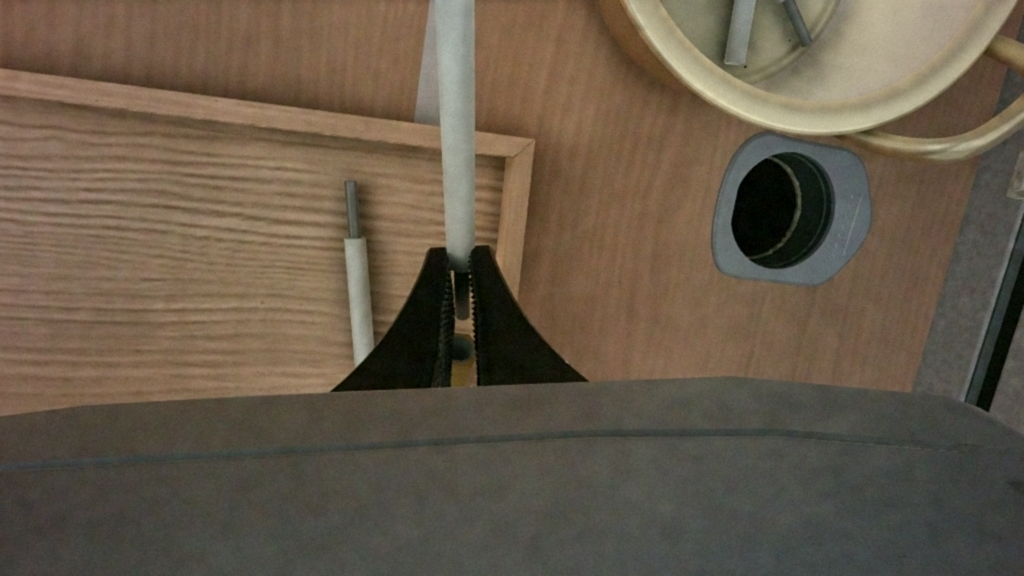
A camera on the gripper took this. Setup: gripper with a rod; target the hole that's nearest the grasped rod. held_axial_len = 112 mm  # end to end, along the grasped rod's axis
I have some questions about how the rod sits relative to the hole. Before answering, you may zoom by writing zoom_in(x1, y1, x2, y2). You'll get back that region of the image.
zoom_in(380, 230, 580, 430)
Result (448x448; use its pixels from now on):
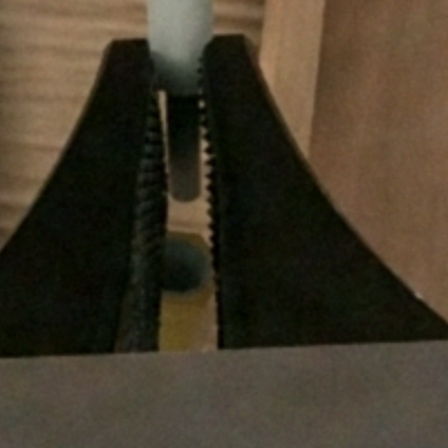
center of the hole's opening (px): [174, 266]
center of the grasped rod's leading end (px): [185, 192]
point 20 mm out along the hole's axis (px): [201, 178]
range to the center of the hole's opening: 20.5 cm
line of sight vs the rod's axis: 42.8°
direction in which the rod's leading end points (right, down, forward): [-0.04, 0.71, 0.70]
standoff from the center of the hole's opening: 21.4 mm
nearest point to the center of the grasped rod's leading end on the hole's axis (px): [203, 172]
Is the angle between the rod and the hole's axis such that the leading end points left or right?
right
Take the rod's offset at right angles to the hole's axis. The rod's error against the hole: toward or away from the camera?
Toward
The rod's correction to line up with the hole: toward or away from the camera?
Away
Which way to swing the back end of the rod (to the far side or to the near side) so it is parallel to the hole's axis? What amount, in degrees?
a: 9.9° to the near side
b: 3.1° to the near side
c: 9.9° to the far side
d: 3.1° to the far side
d
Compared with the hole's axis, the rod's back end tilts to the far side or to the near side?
near side
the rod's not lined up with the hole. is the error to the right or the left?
to the left
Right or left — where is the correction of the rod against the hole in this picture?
Right
